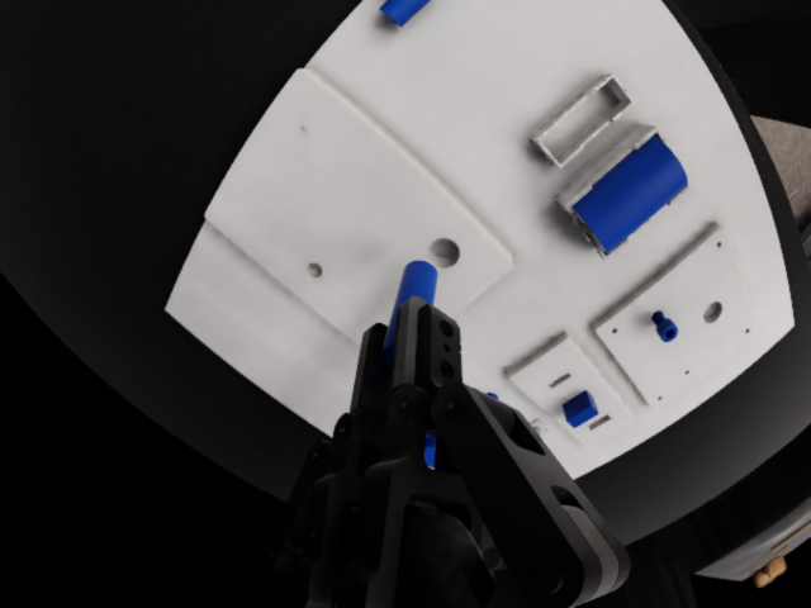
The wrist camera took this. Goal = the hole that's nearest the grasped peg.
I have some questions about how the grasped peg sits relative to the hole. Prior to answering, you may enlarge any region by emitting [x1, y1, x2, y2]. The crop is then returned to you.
[360, 210, 490, 340]
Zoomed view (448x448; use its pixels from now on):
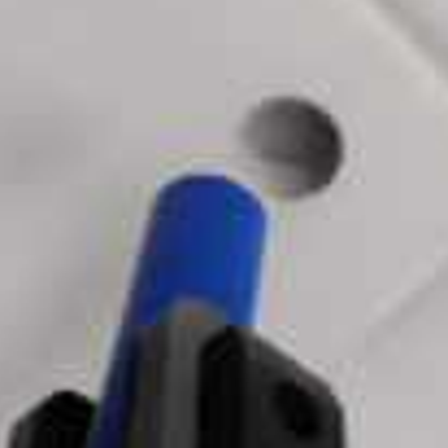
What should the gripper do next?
Swing the grasped peg's tail end 14° towards the camera, pivoting on its leading end. Move the grasped peg 9.7 mm right and 1.0 mm towards the camera. Then guide it straight in.
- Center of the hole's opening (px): (286, 150)
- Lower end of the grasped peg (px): (208, 219)
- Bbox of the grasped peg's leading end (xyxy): [149, 171, 268, 265]
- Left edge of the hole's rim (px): (230, 142)
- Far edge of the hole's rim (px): (279, 200)
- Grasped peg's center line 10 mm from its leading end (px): (198, 269)
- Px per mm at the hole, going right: 6.6
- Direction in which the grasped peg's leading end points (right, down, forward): [0.16, -0.69, 0.70]
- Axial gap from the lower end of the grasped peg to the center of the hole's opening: 24.8 mm
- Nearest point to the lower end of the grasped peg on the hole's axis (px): (281, 222)
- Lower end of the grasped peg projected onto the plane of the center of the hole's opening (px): (222, 148)
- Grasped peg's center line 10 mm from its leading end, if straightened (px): (202, 254)
